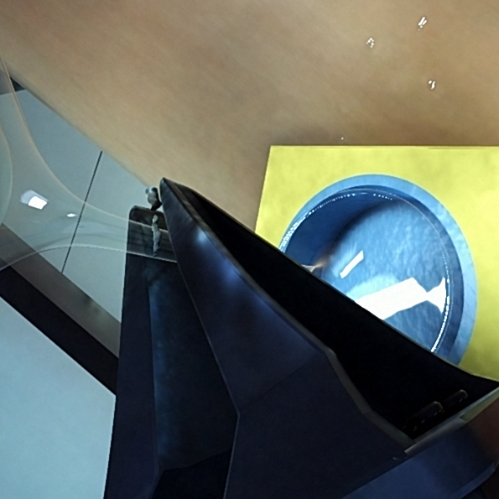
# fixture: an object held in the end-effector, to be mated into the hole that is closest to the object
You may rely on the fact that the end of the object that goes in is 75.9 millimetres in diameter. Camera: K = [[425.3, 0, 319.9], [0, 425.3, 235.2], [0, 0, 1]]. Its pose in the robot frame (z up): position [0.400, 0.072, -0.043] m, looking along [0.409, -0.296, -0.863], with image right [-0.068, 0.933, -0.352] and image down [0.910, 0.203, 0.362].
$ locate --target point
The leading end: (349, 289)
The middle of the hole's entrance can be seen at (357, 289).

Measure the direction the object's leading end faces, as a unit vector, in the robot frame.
[0.49, 0.31, -0.82]
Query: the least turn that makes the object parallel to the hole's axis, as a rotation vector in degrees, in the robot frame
[1, 5, 3]
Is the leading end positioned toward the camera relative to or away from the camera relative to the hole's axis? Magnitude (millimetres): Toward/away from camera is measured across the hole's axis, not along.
away, 0.5 mm
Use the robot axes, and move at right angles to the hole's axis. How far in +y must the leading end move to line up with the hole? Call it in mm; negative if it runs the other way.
0.4
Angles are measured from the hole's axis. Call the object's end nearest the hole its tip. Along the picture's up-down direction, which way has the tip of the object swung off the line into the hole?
Downward
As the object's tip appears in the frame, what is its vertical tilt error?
Tip tilted down
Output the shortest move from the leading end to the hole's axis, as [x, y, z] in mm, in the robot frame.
[-0.4, 0.4, 0.0]
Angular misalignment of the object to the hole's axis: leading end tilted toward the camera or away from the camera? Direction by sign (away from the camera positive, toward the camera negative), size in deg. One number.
3
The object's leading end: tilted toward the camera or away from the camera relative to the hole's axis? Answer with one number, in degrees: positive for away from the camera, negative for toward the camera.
3
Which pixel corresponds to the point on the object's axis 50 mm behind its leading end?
(259, 269)
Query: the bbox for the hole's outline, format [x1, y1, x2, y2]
[277, 184, 463, 401]
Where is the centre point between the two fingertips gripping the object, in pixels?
(164, 203)
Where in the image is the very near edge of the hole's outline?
(464, 293)
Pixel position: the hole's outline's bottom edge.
(353, 400)
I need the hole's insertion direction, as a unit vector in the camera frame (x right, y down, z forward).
[0.59, 0.12, 0.79]
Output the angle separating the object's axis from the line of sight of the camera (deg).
30°
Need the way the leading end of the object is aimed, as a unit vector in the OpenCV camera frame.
[0.54, 0.21, 0.81]
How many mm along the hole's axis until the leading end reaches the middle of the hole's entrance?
4.5 mm
